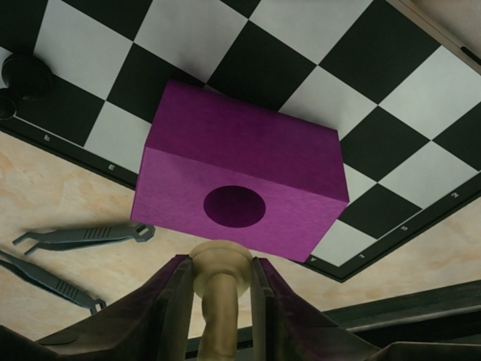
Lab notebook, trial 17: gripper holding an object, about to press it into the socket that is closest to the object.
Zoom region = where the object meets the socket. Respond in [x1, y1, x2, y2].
[50, 91, 320, 361]
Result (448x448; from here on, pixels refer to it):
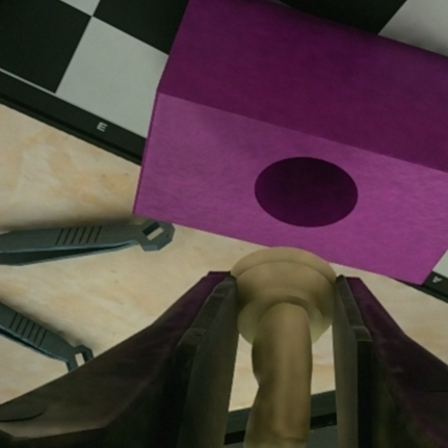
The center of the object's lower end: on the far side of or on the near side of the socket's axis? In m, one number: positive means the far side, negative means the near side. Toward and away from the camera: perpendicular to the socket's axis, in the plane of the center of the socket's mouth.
-0.0021
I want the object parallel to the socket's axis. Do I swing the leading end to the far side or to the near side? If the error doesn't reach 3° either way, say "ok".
near side
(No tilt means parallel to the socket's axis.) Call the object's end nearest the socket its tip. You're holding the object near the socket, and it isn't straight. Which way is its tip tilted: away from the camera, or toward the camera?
away
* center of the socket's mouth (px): (306, 194)
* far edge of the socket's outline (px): (302, 226)
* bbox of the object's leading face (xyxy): [225, 244, 339, 325]
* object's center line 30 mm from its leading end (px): (276, 407)
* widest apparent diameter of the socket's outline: 104 px
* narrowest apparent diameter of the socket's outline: 70 px
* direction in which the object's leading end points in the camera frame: [0.00, -0.57, 0.82]
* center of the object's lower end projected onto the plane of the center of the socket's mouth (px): (294, 187)
